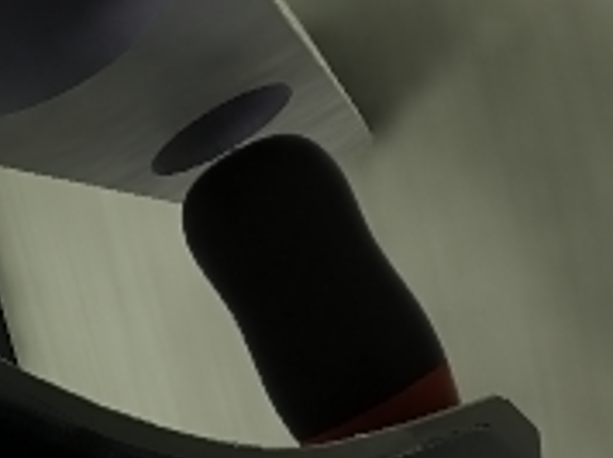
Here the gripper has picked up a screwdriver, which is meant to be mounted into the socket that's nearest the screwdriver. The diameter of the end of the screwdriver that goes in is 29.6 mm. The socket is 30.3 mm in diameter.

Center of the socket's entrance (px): (222, 131)
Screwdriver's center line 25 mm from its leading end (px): (306, 282)
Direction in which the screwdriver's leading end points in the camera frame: [-0.48, -0.86, 0.19]
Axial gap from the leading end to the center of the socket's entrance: 7.8 mm
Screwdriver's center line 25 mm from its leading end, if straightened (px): (309, 280)
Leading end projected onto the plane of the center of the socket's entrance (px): (213, 121)

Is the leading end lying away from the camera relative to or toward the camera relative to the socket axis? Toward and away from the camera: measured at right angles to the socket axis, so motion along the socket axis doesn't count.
Toward

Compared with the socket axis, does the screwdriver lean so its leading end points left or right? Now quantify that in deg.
1° right
